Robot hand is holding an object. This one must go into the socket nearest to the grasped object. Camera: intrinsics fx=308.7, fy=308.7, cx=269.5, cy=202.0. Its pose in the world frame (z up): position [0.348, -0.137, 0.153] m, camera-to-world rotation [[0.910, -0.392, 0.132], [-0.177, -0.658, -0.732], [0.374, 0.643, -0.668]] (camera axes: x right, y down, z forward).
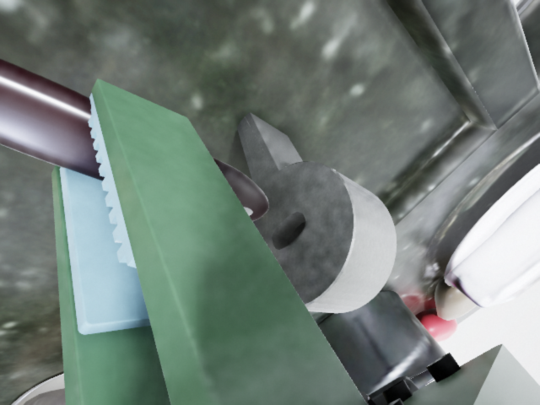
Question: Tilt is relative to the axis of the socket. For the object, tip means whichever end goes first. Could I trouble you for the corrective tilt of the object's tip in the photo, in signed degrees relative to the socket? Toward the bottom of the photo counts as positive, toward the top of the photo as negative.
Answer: -2.1°
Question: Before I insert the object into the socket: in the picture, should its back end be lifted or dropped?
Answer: Dropped
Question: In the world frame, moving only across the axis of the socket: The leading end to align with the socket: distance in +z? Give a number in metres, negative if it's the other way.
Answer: -0.002
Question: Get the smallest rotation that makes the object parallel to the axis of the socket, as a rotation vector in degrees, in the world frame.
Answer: [4, 3, -1]
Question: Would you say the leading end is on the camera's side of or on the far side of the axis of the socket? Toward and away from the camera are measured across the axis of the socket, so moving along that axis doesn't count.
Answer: camera's side
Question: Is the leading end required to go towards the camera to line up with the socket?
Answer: no
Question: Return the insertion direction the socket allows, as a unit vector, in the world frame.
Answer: [0.62, -0.79, 0.00]
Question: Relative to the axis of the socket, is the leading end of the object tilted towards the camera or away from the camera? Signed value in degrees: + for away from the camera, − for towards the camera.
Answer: -4.5
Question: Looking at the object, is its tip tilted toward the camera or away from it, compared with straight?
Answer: toward
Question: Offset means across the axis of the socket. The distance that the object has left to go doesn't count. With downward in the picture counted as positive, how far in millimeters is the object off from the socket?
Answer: -4 mm
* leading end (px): (263, 211)
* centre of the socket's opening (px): (288, 230)
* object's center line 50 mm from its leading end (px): (116, 151)
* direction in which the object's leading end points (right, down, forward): [0.74, 0.32, 0.59]
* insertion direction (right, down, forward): [0.70, 0.28, 0.66]
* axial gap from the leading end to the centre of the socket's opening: 0.020 m
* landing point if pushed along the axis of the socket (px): (299, 224)
